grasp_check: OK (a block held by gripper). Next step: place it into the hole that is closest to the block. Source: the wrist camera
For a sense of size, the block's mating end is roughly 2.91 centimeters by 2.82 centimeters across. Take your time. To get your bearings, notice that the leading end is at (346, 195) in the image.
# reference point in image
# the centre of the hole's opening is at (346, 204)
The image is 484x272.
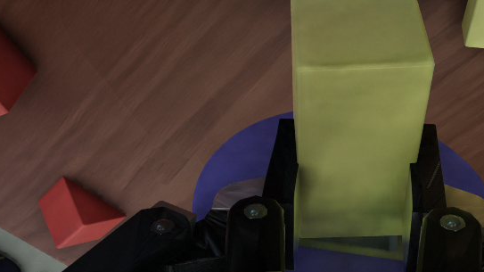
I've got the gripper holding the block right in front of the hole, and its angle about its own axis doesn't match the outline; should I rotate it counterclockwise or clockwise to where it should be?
Rotate it 9° clockwise.
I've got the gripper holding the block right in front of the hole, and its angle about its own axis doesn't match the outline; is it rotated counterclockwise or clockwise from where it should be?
It's rotated 9° counterclockwise from where it should be.
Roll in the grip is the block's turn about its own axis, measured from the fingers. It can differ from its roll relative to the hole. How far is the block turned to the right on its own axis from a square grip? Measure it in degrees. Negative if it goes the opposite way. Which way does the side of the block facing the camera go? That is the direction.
8
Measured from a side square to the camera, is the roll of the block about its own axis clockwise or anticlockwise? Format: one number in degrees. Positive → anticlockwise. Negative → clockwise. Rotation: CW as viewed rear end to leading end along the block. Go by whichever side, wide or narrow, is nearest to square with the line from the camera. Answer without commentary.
8
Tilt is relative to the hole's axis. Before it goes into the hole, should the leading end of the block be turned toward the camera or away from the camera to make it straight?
toward
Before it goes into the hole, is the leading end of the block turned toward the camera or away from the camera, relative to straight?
away
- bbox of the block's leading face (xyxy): [294, 155, 404, 240]
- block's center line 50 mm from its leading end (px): (355, 58)
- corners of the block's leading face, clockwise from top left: (294, 159), (389, 155), (404, 236), (298, 240)
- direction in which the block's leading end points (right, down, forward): [0.05, 0.66, 0.75]
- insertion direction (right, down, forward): [-0.04, 0.72, 0.69]
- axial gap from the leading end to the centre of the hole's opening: 3.4 mm
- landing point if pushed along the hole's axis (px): (344, 204)
